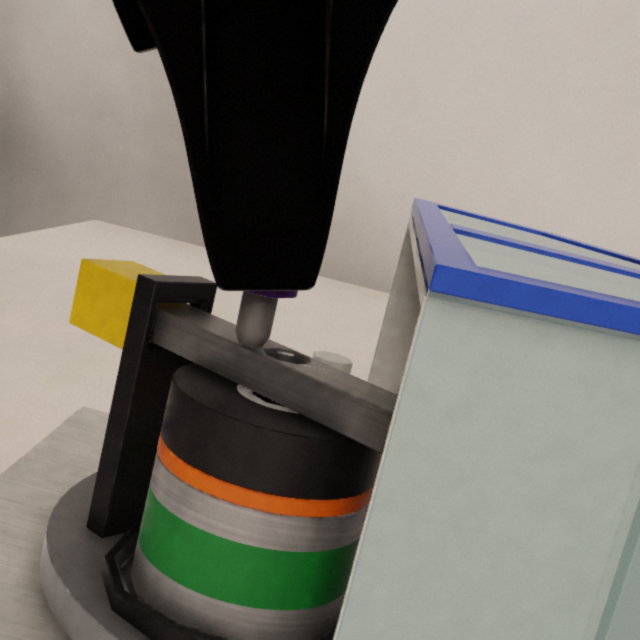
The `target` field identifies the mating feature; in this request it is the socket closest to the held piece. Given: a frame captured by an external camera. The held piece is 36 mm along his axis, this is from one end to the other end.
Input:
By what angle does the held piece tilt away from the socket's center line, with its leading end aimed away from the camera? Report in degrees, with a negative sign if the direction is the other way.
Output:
5.3
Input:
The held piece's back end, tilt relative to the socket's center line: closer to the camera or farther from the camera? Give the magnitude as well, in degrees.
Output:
5.3° closer
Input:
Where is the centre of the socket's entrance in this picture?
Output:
(287, 356)
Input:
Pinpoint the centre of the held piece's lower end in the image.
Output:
(250, 344)
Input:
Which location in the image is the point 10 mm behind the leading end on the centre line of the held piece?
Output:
(259, 303)
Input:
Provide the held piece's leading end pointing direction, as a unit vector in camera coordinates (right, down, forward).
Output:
[-0.22, 0.94, 0.28]
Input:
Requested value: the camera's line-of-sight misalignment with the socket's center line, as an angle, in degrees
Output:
76.5
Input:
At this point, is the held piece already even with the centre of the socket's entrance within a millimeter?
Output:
yes
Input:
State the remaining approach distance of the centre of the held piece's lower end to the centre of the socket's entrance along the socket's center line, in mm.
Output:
0.9 mm
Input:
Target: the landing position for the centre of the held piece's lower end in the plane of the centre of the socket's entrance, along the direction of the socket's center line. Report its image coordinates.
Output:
(249, 347)
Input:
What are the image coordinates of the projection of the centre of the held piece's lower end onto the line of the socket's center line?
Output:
(288, 352)
